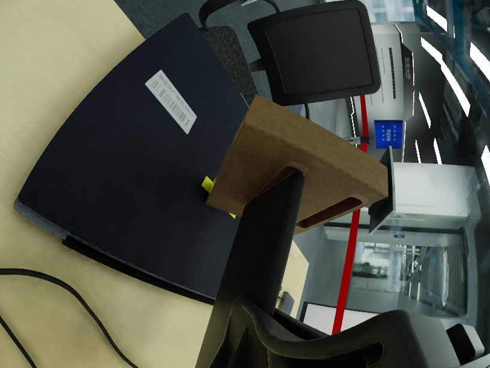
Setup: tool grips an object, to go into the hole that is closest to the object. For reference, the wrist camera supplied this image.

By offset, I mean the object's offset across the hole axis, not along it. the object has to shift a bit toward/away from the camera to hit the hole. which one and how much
away, 3 mm
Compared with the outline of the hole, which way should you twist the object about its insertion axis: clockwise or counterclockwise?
Twist it counterclockwise.
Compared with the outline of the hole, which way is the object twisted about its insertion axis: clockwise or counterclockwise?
It's twisted clockwise.
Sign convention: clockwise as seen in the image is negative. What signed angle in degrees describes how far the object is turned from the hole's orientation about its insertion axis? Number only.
-5.4
